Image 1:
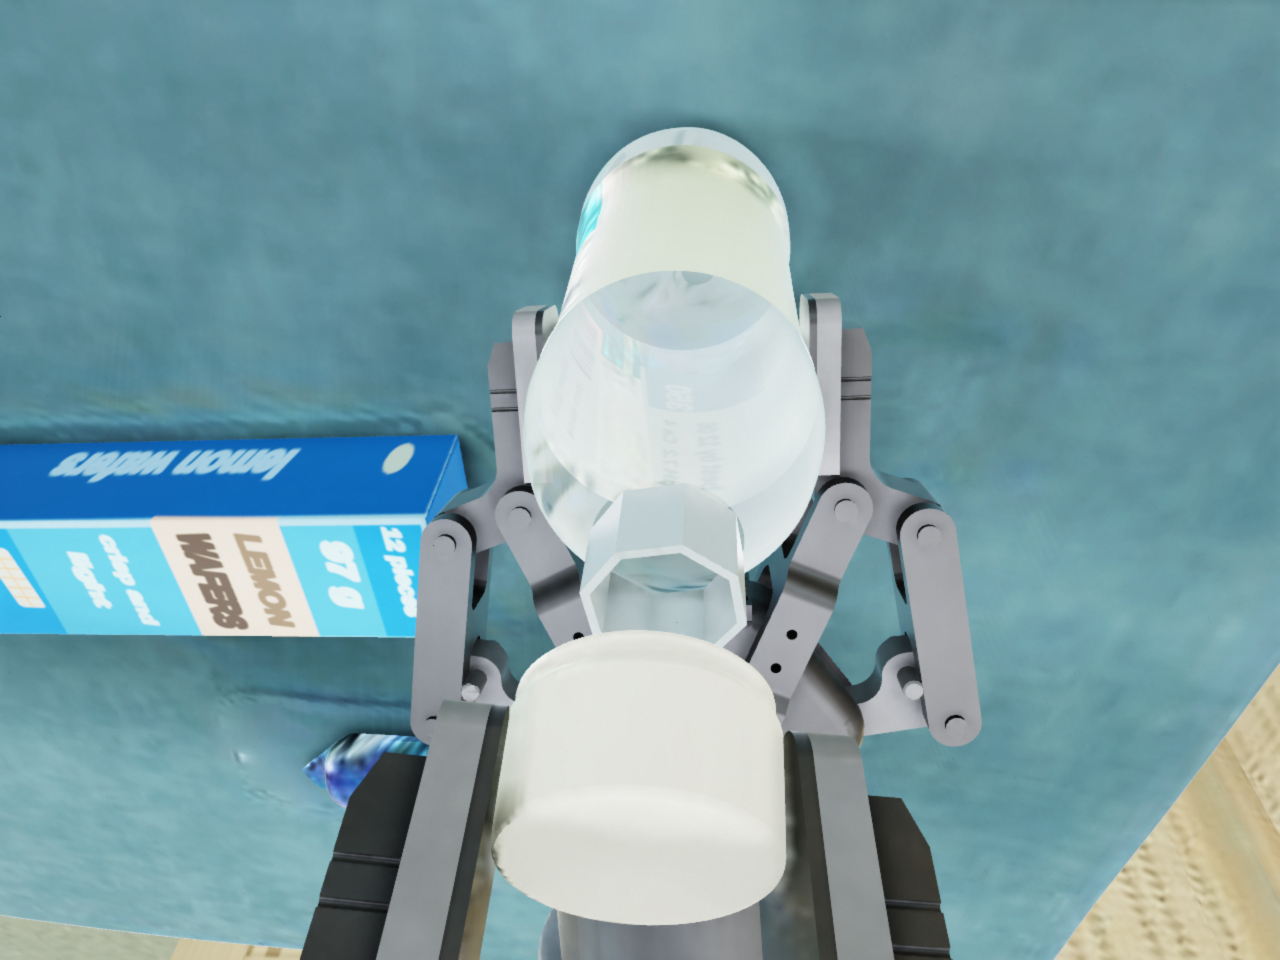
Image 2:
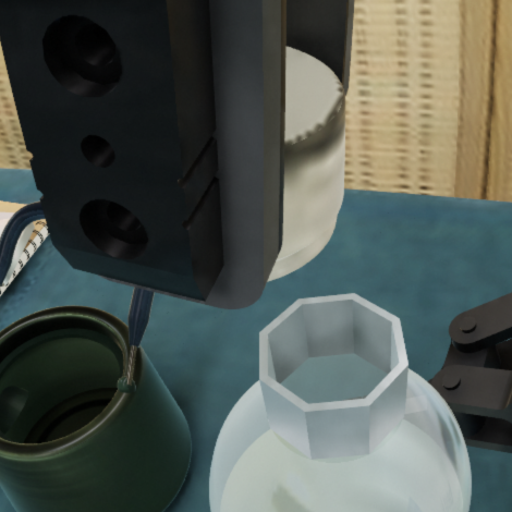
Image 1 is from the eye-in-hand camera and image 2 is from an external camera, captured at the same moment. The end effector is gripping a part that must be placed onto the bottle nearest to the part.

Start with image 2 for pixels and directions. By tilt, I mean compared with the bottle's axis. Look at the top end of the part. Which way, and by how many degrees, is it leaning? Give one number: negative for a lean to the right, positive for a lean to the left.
-7°
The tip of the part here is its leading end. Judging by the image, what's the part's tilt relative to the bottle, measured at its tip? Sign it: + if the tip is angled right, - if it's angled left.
-7°
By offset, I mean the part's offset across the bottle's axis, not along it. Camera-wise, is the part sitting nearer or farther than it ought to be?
farther
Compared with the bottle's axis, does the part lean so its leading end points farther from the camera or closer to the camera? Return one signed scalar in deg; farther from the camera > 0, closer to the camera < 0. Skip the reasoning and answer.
2
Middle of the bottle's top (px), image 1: [663, 609]
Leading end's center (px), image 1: [645, 708]
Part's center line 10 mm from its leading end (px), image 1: [641, 788]
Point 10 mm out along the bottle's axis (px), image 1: [661, 658]
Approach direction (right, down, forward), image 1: [0.06, -0.58, 0.81]
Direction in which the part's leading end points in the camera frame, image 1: [0.05, -0.68, 0.73]
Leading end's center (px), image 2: [225, 210]
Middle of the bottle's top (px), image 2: [331, 348]
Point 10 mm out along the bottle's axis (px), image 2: [328, 306]
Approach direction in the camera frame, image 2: [0.16, 0.76, 0.63]
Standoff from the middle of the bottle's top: 29.5 mm
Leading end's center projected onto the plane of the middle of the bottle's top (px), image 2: [255, 349]
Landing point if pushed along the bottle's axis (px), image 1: [656, 544]
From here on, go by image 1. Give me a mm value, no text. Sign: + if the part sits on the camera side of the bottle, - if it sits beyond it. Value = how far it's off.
12.5
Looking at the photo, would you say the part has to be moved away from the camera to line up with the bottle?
Yes
